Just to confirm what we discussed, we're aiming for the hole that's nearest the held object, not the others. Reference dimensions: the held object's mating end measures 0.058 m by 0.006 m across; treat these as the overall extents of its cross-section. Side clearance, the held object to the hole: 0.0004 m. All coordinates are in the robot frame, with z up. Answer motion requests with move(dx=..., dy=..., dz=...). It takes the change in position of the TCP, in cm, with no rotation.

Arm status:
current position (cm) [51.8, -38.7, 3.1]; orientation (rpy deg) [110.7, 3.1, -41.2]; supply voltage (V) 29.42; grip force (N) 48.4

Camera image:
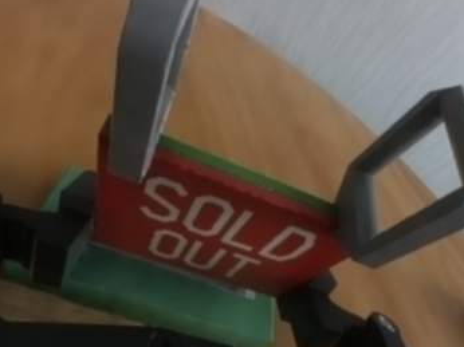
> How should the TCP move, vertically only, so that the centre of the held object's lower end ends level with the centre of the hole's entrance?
move(dx=0.0, dy=0.0, dz=-0.8)
